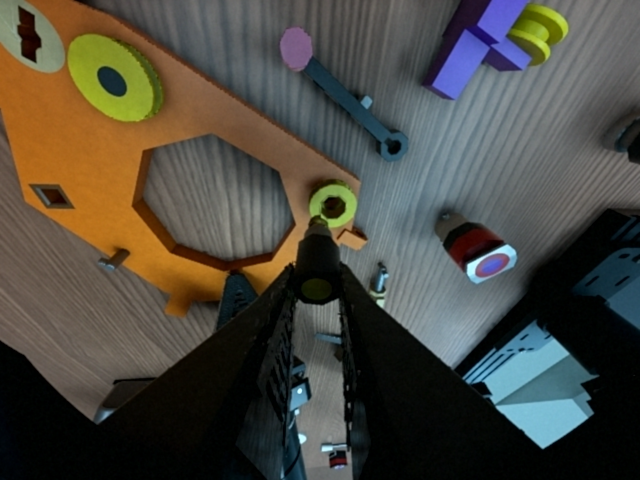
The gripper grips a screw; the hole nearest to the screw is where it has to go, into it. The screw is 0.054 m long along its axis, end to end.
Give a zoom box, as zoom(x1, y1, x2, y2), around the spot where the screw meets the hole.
zoom(250, 170, 360, 280)
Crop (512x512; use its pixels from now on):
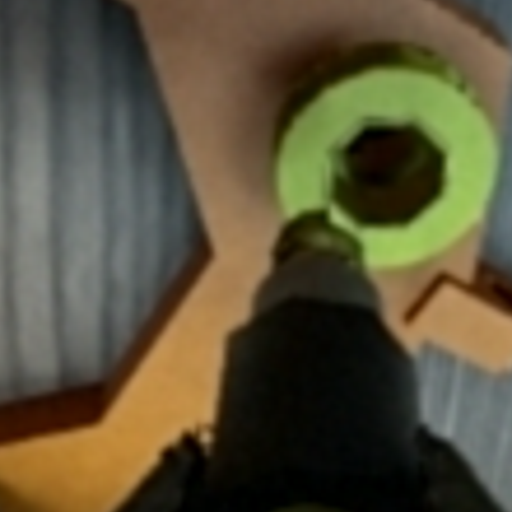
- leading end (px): (319, 243)
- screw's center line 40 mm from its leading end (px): (313, 452)
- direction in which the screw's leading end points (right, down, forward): [0.01, -0.58, 0.81]
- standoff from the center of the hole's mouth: 23.8 mm
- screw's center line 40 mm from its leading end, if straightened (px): (354, 454)
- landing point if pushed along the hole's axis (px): (305, 160)
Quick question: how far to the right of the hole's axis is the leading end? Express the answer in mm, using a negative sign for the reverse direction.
-11.5
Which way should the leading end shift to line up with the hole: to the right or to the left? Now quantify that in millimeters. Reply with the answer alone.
right, 11.5 mm
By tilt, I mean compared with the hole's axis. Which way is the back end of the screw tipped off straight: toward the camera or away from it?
The back end is tipped toward the camera.
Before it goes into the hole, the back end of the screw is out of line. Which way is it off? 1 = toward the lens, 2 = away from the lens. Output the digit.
1
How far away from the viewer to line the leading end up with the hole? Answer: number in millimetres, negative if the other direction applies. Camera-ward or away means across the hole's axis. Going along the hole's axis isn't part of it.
6.0
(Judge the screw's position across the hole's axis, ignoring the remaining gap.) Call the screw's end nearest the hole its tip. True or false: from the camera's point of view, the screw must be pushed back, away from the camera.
True
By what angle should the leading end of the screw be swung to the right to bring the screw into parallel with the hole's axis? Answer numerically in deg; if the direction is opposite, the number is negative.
-6
